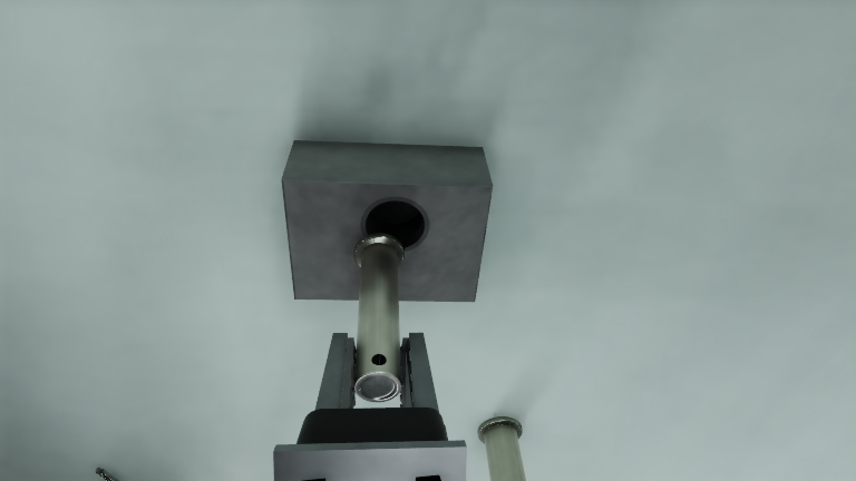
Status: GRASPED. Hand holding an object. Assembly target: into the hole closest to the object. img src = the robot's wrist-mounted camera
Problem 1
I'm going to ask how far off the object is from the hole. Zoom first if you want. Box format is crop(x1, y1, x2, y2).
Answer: crop(230, 130, 520, 420)
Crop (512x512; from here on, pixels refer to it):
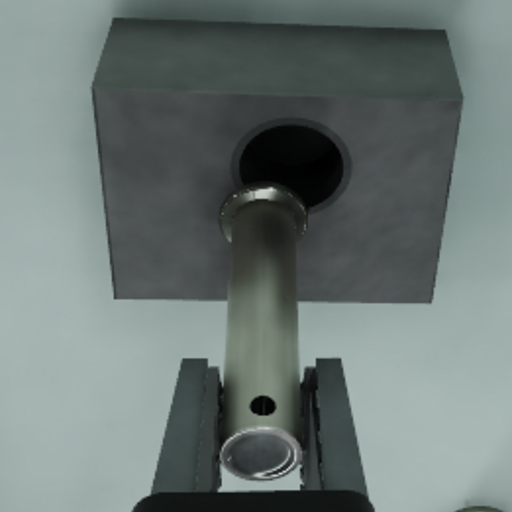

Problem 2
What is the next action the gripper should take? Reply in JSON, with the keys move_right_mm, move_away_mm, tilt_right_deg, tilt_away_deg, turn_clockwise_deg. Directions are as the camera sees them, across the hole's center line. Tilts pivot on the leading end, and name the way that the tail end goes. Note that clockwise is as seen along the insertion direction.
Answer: {"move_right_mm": 5.6, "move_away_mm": -12.2, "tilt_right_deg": -1, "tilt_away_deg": 0, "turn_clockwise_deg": 0}
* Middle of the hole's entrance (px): [291, 168]
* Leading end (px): [263, 215]
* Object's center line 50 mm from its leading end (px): [262, 393]

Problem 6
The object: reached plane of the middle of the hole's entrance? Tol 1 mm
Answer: Yes
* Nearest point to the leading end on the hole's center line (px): [291, 169]
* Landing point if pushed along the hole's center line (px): [263, 215]
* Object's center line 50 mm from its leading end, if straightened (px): [256, 394]
